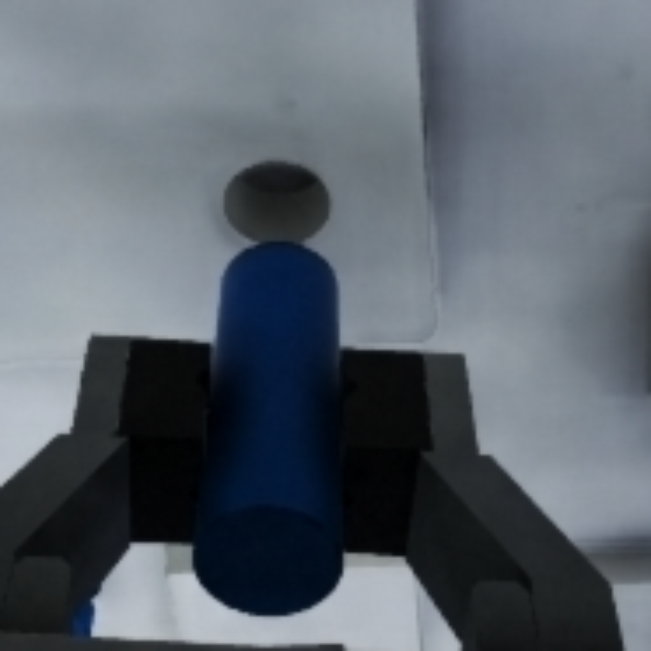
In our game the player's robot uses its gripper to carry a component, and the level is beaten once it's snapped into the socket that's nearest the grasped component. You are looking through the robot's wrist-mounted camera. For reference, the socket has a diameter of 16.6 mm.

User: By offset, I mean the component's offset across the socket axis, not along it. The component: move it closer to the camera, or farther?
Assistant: Farther

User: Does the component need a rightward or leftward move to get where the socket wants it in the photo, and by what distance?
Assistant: Leftward, 1.0 mm

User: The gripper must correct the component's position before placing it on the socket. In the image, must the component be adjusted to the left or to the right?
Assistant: To the left

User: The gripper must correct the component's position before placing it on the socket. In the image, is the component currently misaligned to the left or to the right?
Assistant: To the right

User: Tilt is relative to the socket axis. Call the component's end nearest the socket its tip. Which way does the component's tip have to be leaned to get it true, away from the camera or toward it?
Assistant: Toward

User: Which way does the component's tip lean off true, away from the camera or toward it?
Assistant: Away

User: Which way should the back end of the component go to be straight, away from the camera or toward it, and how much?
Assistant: Away from the camera, 6 degrees.
